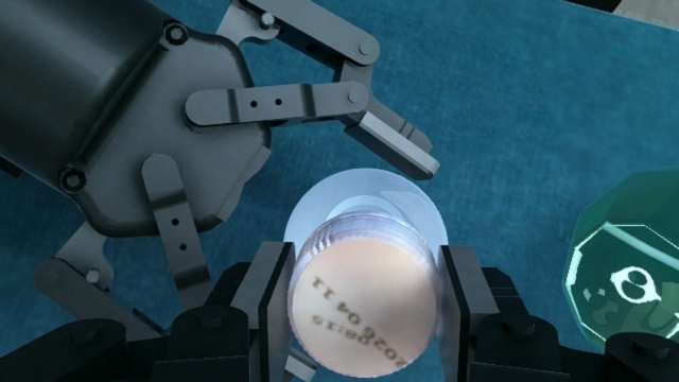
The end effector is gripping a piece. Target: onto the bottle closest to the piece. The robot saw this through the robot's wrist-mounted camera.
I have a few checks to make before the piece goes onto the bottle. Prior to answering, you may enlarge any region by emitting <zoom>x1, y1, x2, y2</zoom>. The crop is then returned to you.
<zoom>190, 72, 500, 382</zoom>
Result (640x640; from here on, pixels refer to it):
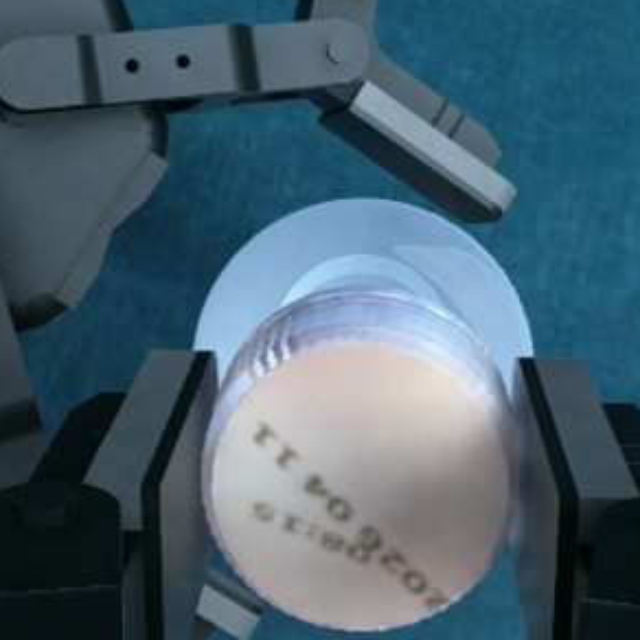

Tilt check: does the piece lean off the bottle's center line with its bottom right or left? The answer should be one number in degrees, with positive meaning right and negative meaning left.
+1

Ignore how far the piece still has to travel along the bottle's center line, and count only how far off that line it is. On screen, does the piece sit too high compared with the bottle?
No

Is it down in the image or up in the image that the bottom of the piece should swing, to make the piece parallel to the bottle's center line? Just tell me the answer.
down

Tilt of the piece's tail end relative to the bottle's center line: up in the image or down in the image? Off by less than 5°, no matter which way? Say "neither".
down

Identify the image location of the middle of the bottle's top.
[362, 341]

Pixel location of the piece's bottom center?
[362, 430]

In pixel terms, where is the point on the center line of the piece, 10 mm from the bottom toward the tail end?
[361, 459]

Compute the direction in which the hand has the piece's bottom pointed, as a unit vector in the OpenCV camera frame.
[0.05, -0.16, 0.99]

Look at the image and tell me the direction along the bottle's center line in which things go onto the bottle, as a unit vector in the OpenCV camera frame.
[0.03, 0.22, 0.98]

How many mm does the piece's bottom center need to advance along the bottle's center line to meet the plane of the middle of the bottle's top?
Hard to tell from nearly end-on: roughly 31 to 52 mm. A side view would help.

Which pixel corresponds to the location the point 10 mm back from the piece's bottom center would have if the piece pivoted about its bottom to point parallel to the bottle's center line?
[364, 422]

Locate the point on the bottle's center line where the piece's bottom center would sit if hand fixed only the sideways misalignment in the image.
[366, 290]

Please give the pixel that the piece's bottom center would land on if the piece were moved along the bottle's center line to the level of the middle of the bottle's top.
[359, 455]
